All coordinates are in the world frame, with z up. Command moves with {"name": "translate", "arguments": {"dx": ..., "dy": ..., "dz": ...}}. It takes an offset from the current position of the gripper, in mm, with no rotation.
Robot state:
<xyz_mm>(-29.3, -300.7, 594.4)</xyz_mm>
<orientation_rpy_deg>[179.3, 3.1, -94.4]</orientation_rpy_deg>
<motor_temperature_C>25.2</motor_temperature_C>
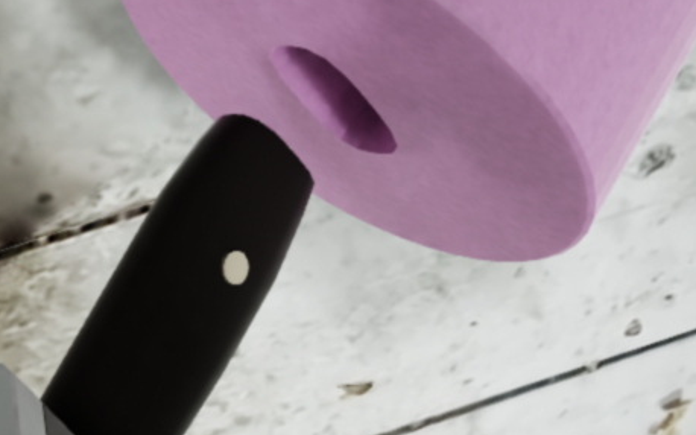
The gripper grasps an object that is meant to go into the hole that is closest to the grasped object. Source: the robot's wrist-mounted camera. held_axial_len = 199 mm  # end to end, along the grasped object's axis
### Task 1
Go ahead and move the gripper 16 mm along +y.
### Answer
{"name": "translate", "arguments": {"dx": 0.0, "dy": 16.0, "dz": 0.0}}
